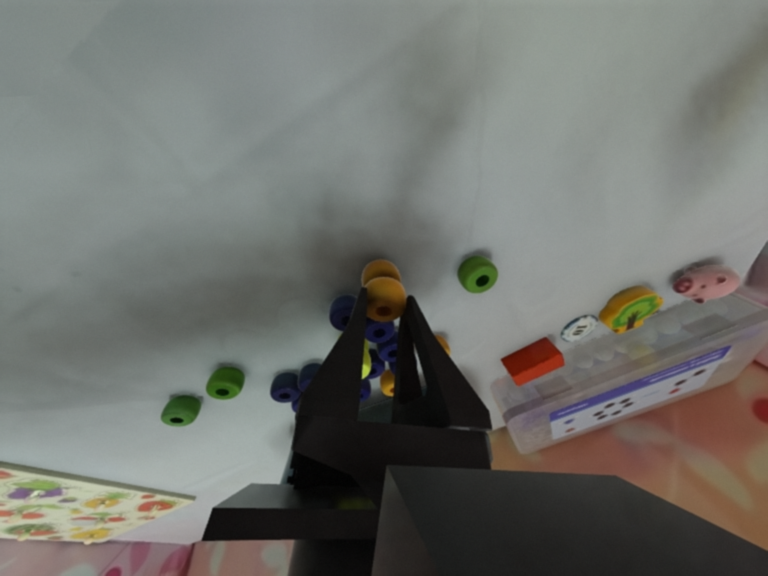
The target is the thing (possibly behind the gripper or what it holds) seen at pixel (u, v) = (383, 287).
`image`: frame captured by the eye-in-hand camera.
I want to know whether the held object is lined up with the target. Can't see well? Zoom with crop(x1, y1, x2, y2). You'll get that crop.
crop(340, 230, 440, 330)
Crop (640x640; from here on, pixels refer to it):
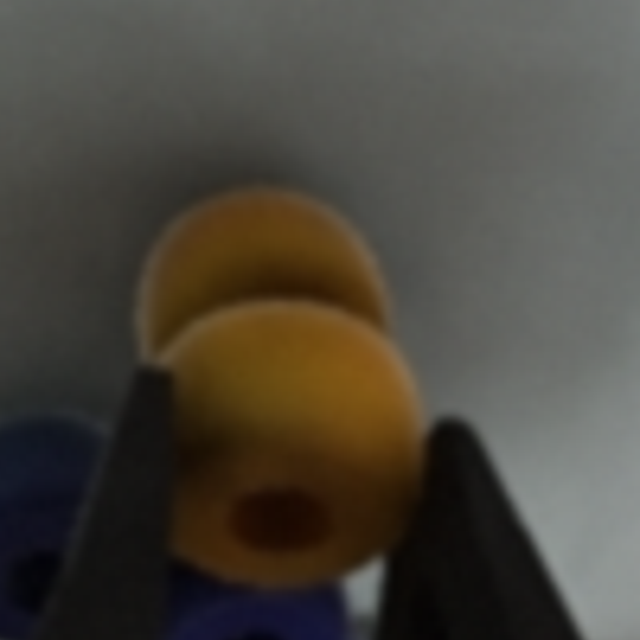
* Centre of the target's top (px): (275, 365)
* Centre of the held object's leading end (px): (281, 377)
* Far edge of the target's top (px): (298, 450)
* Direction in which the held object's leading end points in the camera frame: [0.01, -0.75, 0.66]
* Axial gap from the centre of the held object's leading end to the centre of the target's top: 8.3 mm
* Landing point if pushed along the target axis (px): (269, 333)
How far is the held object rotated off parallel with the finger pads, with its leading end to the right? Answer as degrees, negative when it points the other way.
0
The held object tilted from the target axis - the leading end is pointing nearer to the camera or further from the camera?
Nearer
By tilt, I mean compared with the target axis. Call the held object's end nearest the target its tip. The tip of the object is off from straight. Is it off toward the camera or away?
toward
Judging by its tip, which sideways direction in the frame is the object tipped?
Right
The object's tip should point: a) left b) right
a
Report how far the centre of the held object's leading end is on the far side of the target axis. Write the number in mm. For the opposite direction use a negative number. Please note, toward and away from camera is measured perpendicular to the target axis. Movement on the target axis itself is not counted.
-4.4
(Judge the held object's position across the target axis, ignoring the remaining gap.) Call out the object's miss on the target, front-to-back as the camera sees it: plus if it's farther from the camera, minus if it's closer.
-4.4 mm
